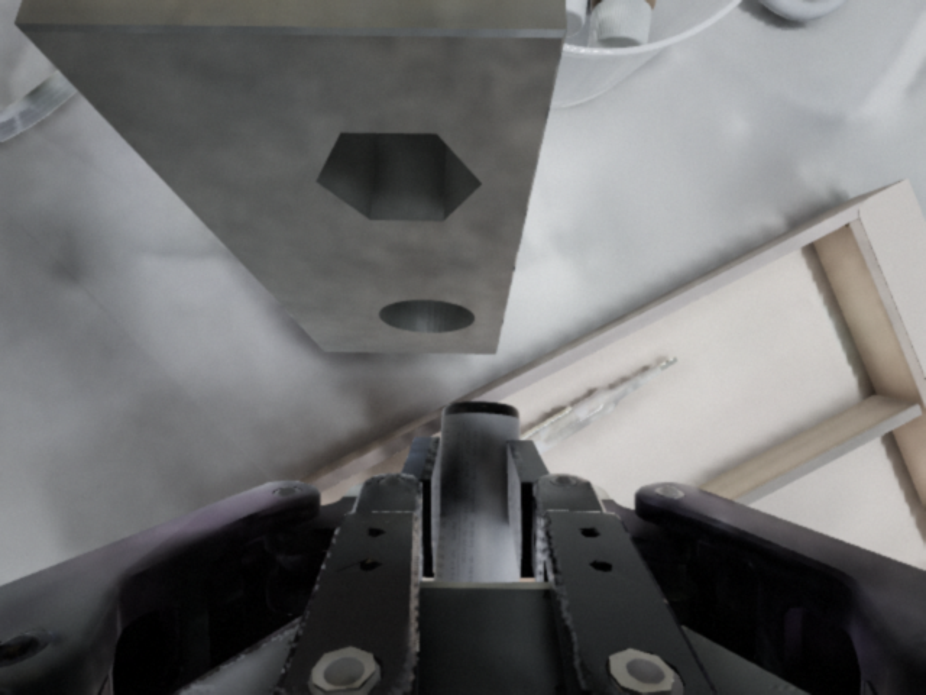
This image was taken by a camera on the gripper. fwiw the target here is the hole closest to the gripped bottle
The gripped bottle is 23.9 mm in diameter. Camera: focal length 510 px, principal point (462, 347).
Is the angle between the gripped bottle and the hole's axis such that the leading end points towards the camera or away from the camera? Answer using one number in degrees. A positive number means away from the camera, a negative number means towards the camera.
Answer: 0
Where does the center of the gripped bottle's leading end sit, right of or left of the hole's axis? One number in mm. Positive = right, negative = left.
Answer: 17.2
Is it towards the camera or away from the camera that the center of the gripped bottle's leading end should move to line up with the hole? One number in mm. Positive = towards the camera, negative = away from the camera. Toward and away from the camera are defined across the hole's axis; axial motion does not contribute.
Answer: 7.5
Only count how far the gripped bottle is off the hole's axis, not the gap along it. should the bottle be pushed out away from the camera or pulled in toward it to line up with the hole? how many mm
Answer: pulled in toward the camera, 7.5 mm
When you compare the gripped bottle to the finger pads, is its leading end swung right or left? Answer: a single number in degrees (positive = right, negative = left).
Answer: 2
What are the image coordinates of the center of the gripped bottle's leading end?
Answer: (481, 407)
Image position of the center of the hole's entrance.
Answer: (427, 317)
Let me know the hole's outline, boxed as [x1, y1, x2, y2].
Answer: [378, 299, 474, 332]
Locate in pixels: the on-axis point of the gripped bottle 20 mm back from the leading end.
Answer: (479, 474)
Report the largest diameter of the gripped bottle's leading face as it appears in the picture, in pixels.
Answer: 76
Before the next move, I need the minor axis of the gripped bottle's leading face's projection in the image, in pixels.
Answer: 13
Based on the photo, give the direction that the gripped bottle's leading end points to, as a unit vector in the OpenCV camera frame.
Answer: [0.04, -0.96, 0.28]
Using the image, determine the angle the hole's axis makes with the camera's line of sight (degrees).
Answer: 70
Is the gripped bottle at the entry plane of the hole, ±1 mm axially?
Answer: no
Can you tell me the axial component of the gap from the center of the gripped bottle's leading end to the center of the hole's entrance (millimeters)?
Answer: 25.8
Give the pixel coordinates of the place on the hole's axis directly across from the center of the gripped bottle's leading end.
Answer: (423, 401)
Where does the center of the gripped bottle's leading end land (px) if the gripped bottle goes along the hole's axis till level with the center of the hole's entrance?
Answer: (481, 327)
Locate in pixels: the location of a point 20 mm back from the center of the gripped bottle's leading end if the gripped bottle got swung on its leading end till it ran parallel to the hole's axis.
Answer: (480, 474)
